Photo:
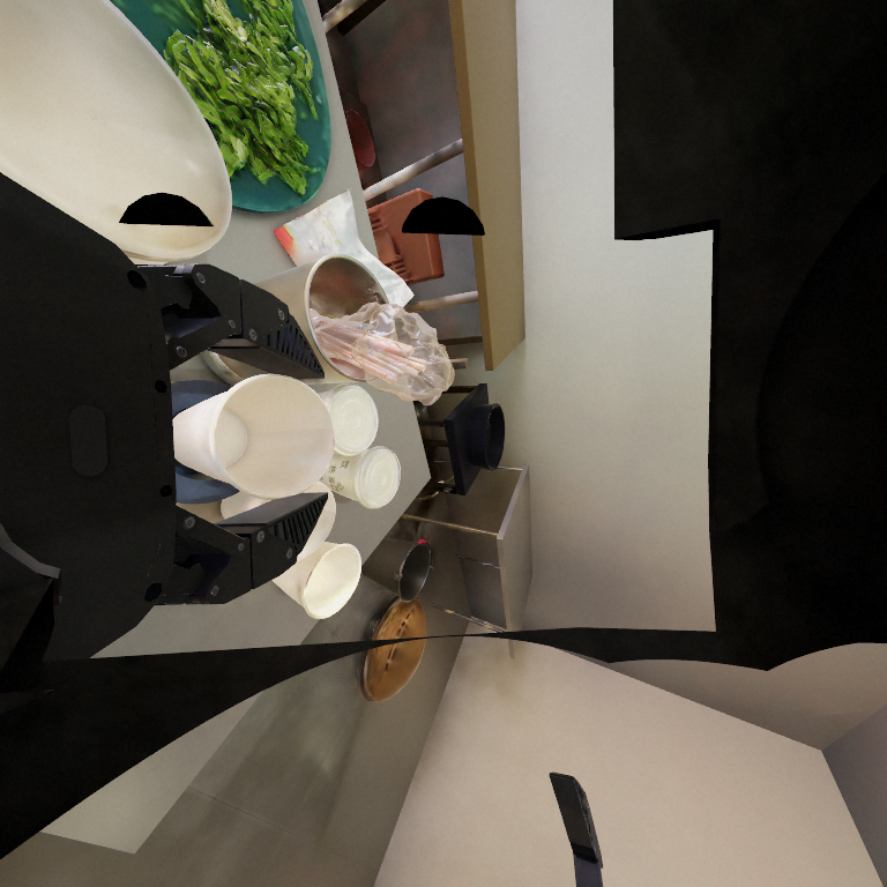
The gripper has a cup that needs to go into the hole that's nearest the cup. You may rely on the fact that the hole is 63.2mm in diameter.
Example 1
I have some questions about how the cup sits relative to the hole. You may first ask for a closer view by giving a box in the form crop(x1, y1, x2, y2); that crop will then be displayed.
crop(120, 360, 330, 570)
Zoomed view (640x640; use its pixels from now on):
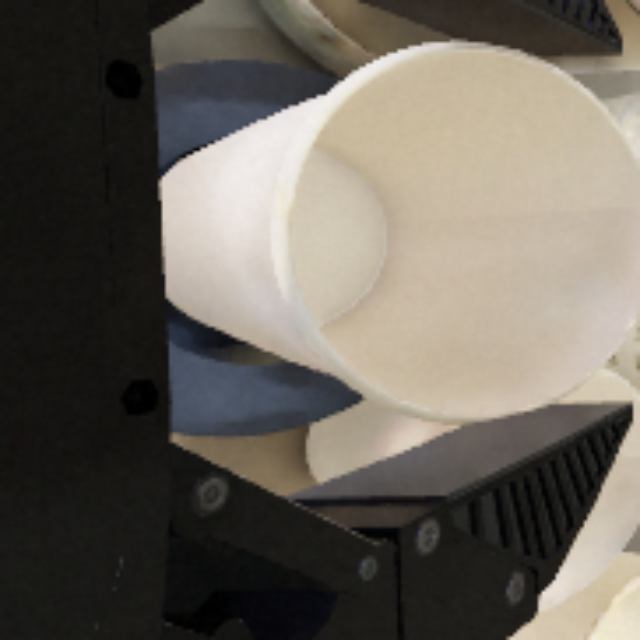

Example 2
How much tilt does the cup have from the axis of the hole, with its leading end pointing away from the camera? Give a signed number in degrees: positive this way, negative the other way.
1

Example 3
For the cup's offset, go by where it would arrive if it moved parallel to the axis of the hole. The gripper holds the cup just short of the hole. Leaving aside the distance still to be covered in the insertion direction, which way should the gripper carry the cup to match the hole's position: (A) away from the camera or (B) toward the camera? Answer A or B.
A

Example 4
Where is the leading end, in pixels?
(271, 236)

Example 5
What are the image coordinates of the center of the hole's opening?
(275, 250)

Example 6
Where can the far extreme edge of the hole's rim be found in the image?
(397, 266)

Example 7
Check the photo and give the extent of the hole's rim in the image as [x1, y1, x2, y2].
[117, 134, 399, 365]

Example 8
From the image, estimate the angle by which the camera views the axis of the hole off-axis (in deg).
23

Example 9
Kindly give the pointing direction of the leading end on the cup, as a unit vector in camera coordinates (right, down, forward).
[-0.89, 0.00, 0.46]

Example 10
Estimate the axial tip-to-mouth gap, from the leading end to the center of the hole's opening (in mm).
8.2

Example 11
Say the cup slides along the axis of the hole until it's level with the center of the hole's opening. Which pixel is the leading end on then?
(256, 235)

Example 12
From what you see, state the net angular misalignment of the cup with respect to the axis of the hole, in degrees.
4
